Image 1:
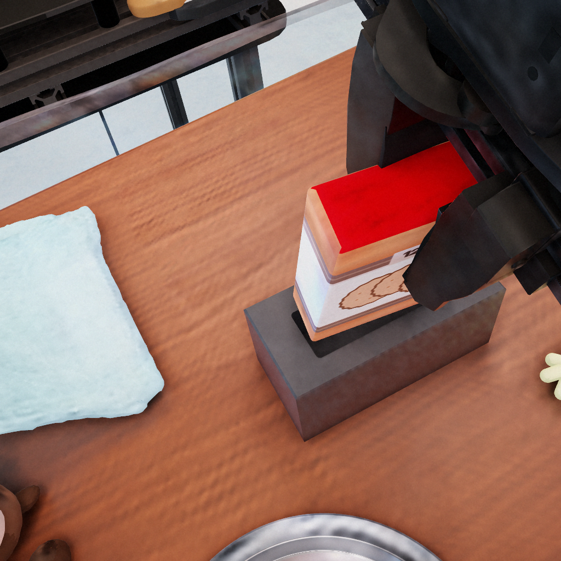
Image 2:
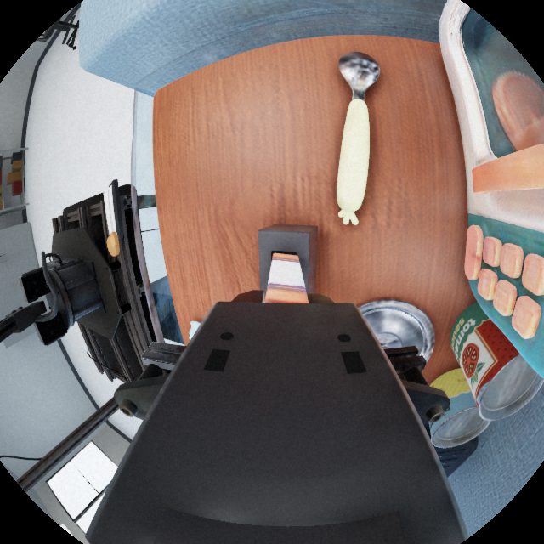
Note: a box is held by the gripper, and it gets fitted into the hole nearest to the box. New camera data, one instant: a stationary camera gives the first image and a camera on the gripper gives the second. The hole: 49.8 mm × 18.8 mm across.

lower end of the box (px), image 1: (372, 293)
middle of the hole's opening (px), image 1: (372, 301)
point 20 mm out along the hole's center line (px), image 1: (373, 264)
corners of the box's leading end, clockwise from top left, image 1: (291, 294), (429, 245), (452, 291), (311, 343)
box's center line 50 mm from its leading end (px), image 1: (405, 227)
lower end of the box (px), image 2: (281, 287)
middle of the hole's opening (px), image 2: (284, 285)
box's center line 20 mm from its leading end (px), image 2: (281, 299)
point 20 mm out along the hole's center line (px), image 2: (275, 296)
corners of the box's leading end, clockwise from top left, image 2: (273, 252), (298, 255), (289, 317), (266, 315)
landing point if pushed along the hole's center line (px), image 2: (283, 284)
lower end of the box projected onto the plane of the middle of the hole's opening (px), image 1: (372, 300)
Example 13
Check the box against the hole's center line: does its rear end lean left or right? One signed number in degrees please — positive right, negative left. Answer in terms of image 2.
17
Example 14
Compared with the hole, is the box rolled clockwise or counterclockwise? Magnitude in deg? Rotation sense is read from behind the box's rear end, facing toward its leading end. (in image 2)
clockwise, 7°
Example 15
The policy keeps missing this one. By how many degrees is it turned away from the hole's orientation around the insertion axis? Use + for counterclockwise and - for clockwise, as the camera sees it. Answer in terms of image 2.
-7°
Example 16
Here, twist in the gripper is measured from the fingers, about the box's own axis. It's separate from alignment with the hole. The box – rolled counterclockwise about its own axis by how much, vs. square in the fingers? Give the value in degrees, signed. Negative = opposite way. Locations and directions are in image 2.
-6
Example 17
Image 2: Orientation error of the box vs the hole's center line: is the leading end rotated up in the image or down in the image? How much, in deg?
0°
